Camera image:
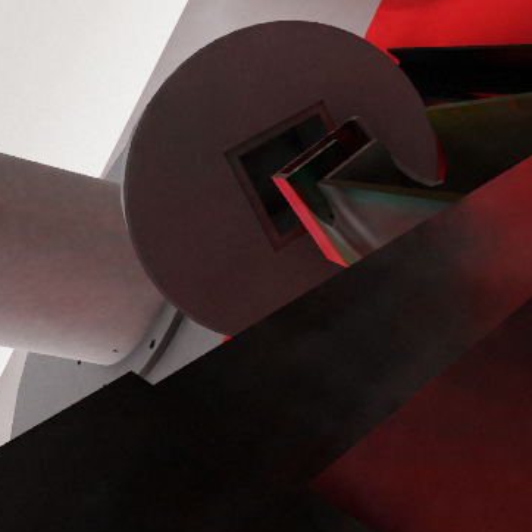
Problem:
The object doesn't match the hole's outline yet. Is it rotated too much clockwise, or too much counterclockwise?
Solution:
It's rotated too much counterclockwise.
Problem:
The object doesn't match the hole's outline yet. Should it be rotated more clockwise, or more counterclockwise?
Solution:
It should be rotated more clockwise.
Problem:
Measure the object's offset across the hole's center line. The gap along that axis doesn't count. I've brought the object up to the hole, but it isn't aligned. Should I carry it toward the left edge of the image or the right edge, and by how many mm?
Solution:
The left edge, 2.4 mm
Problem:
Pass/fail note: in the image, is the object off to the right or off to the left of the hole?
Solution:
Off to the right
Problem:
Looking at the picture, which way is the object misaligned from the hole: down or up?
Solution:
Down
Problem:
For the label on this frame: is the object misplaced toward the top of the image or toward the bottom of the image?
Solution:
Bottom
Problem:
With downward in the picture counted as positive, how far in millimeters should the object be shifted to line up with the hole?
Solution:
-2.5 mm
